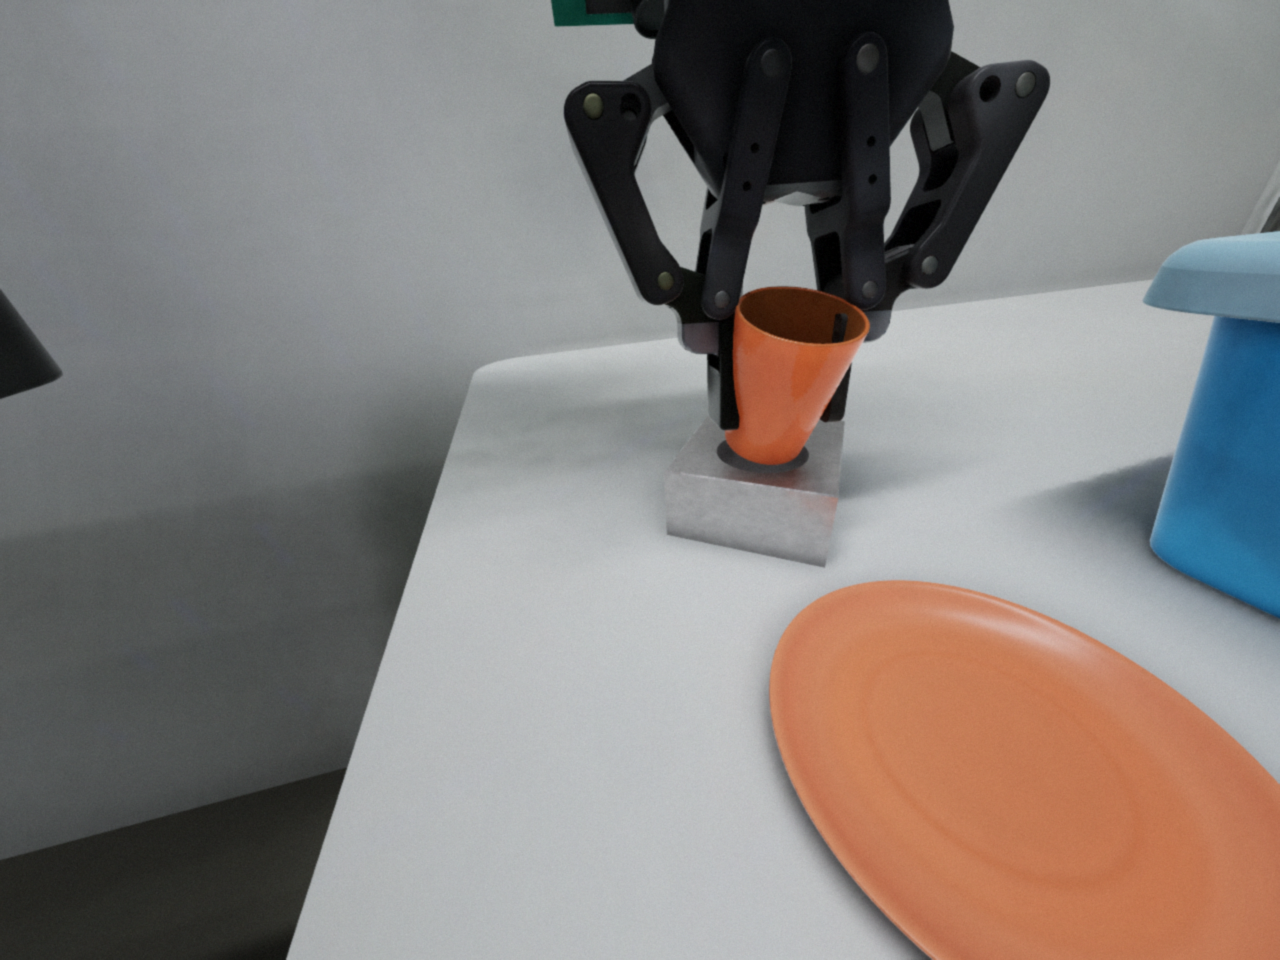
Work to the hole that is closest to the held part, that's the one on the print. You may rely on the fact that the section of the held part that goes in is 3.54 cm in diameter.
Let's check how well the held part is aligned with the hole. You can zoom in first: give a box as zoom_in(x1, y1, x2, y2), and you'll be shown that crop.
zoom_in(610, 260, 890, 540)
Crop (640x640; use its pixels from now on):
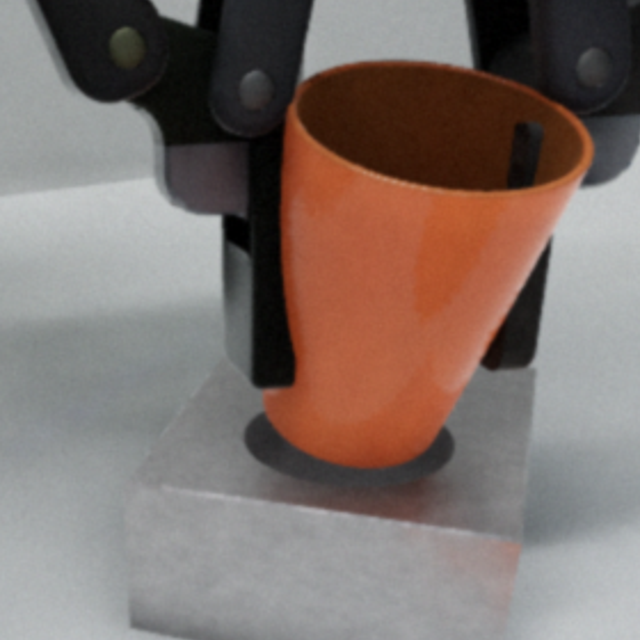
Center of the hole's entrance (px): x=346, y=437
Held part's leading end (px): x=348, y=410
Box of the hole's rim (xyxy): [243, 396, 454, 487]
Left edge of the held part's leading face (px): x=262, y=395
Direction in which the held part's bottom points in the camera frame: [-0.03, 0.69, 0.72]
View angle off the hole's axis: 64 degrees
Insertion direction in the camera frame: [0.07, 0.87, 0.50]
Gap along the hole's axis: 7 mm
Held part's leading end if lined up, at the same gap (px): x=349, y=403
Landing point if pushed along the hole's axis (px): x=345, y=444
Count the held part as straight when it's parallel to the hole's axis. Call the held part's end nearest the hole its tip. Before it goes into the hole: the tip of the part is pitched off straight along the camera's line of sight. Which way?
Away from the lens
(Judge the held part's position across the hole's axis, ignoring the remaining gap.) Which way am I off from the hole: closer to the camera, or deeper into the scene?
Closer to the camera.
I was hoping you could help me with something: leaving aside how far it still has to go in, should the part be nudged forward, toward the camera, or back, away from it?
back
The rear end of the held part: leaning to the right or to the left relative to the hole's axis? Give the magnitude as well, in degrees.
10 degrees right
